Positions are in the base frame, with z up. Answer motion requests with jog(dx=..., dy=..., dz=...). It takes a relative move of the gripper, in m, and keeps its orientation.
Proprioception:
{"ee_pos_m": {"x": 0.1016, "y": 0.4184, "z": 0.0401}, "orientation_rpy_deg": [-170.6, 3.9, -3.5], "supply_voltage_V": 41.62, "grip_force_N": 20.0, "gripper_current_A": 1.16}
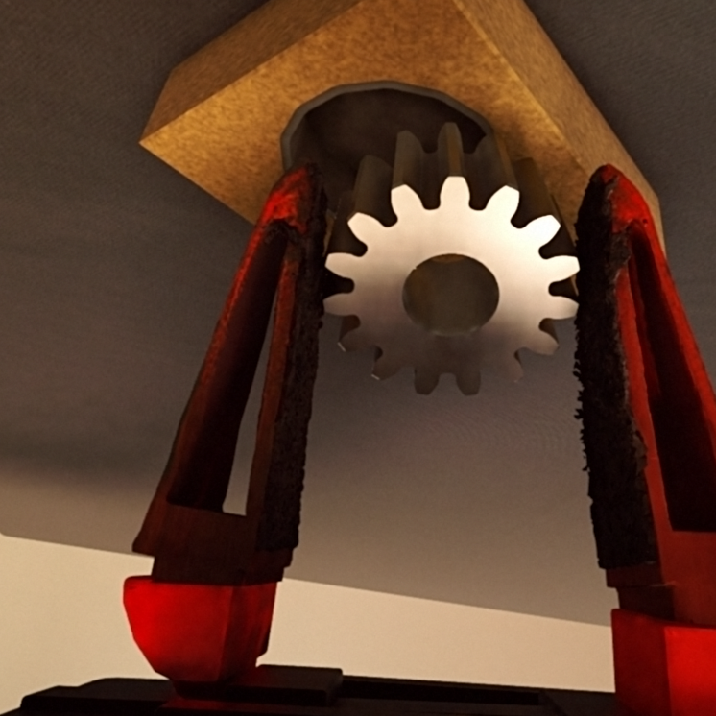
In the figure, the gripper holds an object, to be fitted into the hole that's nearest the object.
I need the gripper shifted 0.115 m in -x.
jog(dx=-0.1150, dy=0.0000, dz=0.0000)
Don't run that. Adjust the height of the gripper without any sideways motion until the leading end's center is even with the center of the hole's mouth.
jog(dx=0.0000, dy=0.0000, dz=-0.0132)
